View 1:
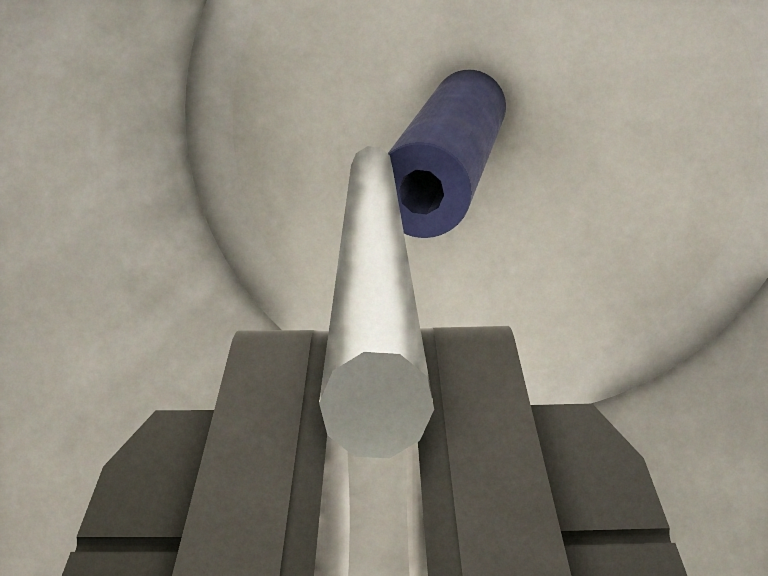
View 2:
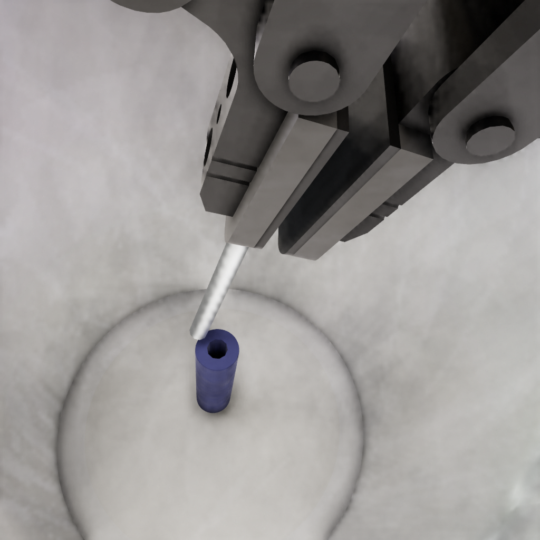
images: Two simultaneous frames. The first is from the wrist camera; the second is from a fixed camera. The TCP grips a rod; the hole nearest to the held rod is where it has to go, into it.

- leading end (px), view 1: x=371, y=167
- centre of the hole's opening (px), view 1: x=421, y=192
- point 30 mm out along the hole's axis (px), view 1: x=373, y=277
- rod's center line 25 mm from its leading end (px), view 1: x=372, y=200
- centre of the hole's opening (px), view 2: x=217, y=348
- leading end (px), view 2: x=198, y=331
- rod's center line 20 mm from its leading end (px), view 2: x=215, y=295
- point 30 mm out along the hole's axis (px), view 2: x=221, y=305
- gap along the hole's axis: 0.0030 m
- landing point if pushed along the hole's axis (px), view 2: x=198, y=335
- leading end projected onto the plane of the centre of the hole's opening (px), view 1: x=376, y=160

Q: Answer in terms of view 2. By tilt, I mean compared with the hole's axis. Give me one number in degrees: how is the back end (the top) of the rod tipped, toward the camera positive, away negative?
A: -9°

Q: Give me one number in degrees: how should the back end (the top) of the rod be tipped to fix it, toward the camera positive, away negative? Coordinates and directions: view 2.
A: +9°

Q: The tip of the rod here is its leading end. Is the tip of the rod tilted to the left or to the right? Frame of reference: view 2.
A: The tip is tilted to the left.

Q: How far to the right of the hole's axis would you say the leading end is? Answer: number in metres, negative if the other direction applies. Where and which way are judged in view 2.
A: -0.0063

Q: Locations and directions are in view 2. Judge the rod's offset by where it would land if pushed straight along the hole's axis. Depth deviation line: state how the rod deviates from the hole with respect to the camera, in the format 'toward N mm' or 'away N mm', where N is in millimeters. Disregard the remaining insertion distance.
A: away 4.5 mm

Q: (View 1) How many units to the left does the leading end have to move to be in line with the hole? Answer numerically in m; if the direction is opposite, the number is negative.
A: -0.0065

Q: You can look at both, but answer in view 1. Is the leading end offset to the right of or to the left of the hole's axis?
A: left
